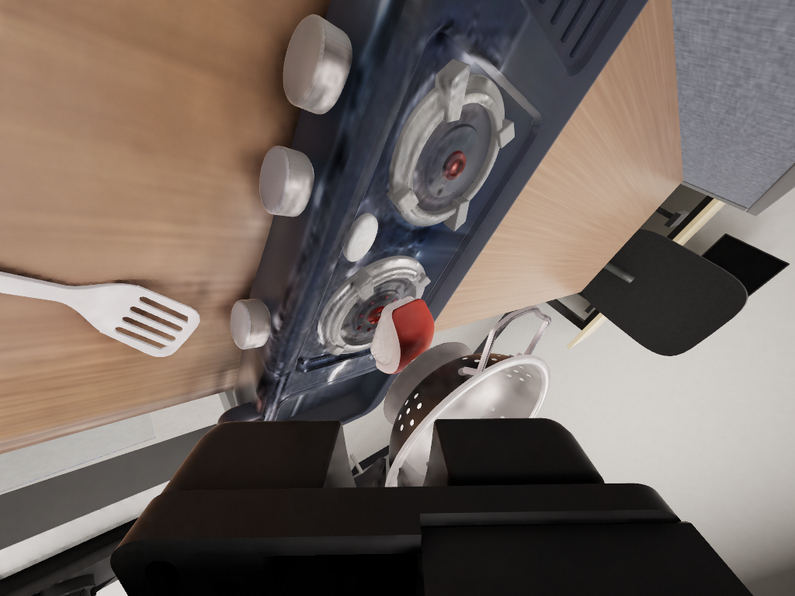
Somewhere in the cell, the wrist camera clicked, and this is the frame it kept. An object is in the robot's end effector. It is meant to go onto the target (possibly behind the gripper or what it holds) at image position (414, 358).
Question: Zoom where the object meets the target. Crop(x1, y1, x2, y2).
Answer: crop(370, 330, 490, 450)
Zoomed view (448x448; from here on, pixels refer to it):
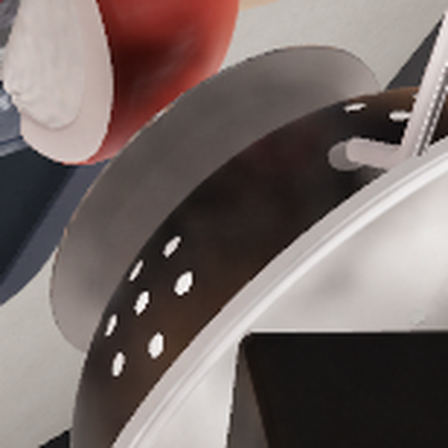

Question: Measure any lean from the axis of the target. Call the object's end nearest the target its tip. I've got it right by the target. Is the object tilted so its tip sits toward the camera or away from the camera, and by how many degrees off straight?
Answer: Tip away from the camera, 16°

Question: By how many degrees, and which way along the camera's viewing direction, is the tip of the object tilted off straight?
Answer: 16° away from the camera

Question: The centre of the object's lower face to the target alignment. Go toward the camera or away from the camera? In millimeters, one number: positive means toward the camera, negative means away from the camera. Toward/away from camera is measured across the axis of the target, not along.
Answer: -6

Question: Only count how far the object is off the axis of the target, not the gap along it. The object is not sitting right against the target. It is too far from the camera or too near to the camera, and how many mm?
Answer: Too near to the camera, by 6 mm.
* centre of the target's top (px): (166, 106)
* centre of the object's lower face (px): (224, 206)
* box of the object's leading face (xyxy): [47, 42, 379, 355]
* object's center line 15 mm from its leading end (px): (286, 278)
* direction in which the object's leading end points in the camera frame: [-0.50, -0.48, 0.72]
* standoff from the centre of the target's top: 20 mm
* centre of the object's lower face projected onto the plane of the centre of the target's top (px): (143, 108)
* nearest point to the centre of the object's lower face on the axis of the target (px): (246, 201)
